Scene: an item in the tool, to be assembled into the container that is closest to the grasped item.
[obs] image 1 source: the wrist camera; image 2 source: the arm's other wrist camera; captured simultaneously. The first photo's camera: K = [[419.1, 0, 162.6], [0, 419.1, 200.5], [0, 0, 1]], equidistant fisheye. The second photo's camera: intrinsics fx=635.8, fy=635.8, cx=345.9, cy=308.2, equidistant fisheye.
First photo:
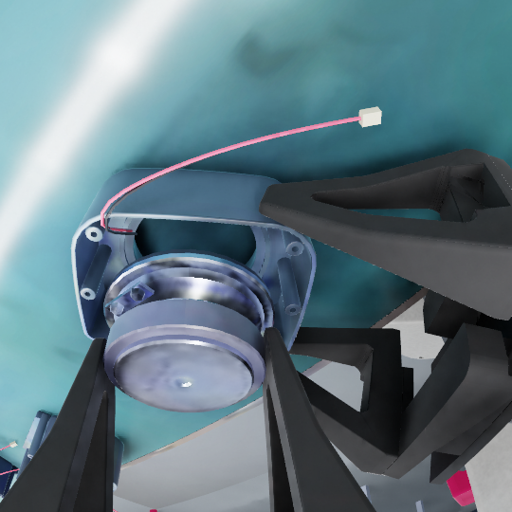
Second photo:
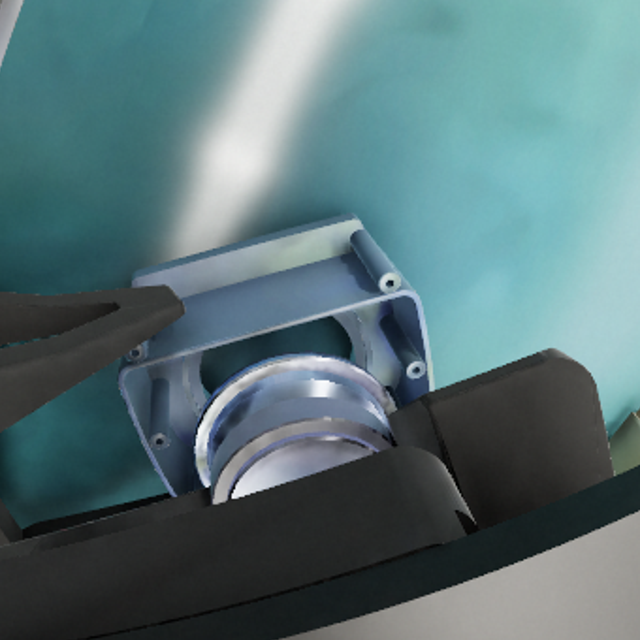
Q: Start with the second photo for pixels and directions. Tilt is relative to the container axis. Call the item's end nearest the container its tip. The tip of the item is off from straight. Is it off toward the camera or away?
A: away
